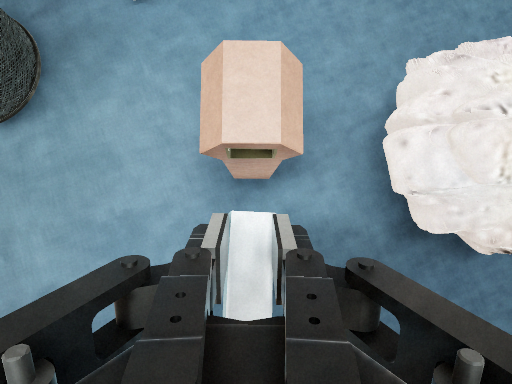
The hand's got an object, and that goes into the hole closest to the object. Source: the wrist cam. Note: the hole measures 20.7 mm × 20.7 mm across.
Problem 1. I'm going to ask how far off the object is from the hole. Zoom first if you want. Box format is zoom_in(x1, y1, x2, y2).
zoom_in(90, 110, 360, 380)
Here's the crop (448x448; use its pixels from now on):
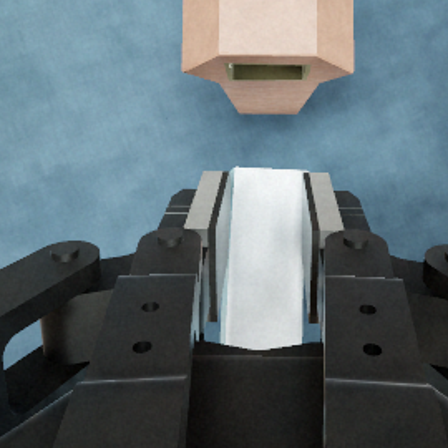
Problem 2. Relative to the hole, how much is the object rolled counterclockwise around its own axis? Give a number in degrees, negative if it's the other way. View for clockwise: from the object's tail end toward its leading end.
-11
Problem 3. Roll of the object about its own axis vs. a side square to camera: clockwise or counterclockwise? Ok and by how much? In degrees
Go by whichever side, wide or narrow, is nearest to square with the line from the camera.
10° clockwise
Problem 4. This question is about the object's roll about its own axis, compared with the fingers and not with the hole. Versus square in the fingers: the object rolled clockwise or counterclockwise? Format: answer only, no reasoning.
clockwise
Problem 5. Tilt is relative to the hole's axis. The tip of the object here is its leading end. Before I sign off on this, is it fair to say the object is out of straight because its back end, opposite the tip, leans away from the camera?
No
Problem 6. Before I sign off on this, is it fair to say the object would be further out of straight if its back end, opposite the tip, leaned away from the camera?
No
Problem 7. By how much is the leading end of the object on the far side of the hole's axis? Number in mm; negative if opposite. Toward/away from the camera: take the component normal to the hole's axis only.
0
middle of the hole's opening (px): (267, 73)
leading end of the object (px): (265, 172)
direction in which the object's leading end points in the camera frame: [0.00, -0.95, 0.31]
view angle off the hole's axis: 78°
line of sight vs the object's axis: 75°
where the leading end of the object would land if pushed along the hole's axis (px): (266, 72)
